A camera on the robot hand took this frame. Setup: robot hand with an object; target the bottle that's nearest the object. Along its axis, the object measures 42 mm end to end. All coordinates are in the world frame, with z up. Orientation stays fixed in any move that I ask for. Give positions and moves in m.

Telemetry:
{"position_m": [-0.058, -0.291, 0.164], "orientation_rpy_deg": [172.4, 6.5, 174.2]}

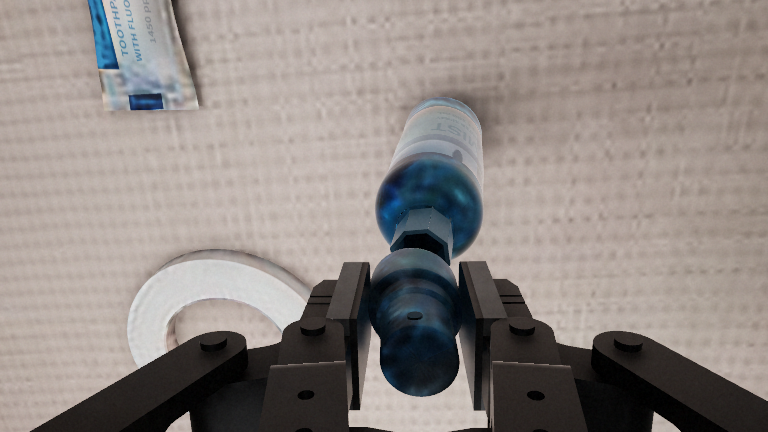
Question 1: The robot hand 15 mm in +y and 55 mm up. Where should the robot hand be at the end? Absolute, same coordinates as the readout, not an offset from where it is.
[-0.058, -0.276, 0.219]
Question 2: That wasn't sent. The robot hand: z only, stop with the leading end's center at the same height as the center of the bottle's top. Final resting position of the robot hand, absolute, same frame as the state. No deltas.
[-0.058, -0.291, 0.149]
